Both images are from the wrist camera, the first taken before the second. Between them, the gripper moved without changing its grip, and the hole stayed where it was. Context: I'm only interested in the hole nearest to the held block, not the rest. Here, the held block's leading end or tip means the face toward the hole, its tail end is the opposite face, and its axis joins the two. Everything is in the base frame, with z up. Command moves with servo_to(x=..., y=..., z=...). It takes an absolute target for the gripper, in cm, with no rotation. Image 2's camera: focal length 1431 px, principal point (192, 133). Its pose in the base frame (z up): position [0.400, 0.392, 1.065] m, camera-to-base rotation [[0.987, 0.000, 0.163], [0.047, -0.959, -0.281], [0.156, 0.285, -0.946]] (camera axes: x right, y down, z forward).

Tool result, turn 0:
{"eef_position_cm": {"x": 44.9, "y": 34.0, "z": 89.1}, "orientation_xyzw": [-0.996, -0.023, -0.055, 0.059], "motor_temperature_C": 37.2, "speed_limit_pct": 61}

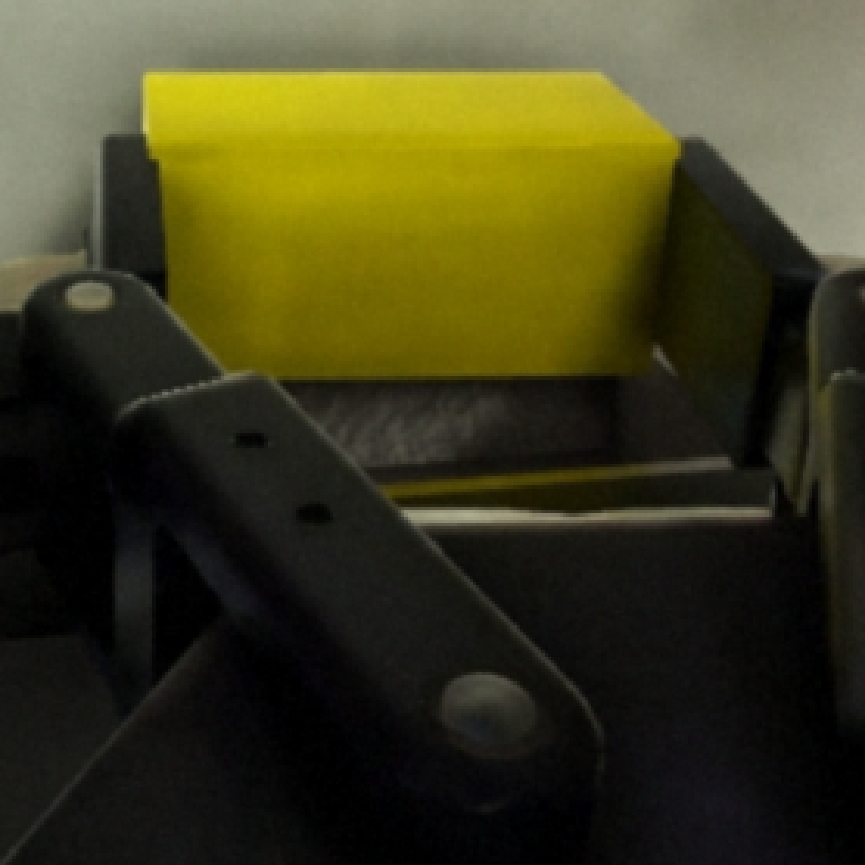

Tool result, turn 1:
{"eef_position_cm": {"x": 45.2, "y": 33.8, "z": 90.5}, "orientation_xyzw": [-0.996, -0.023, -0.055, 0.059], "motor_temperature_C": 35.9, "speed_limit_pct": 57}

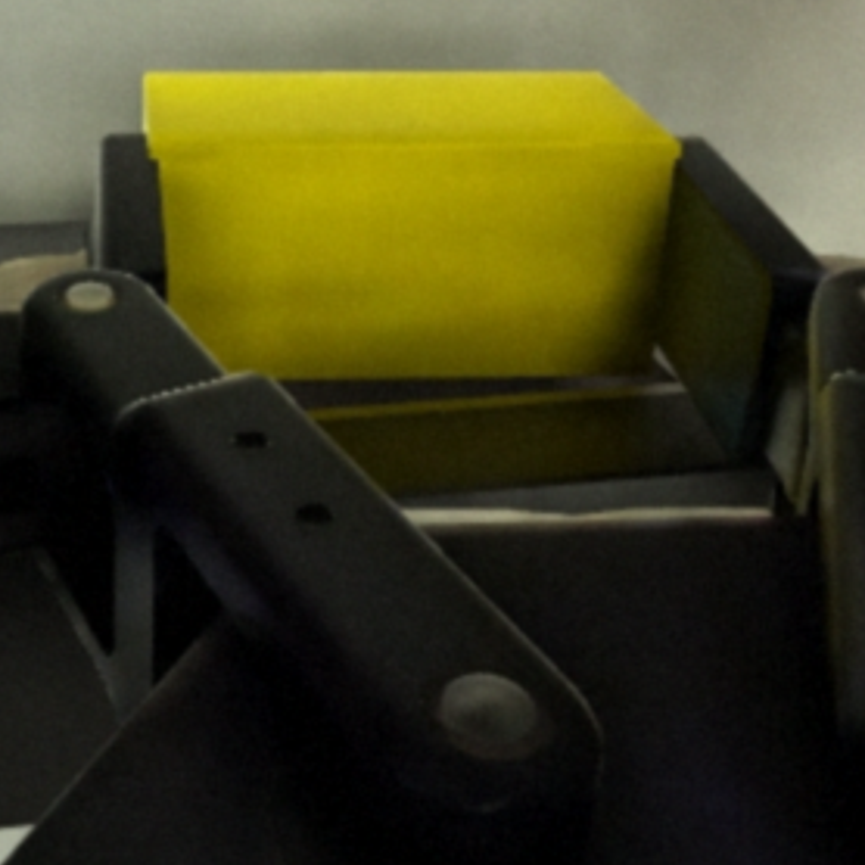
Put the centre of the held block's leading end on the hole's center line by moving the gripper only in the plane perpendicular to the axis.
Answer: servo_to(x=45.2, y=33.8, z=90.5)
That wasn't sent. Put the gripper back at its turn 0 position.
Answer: servo_to(x=44.9, y=34.0, z=89.1)
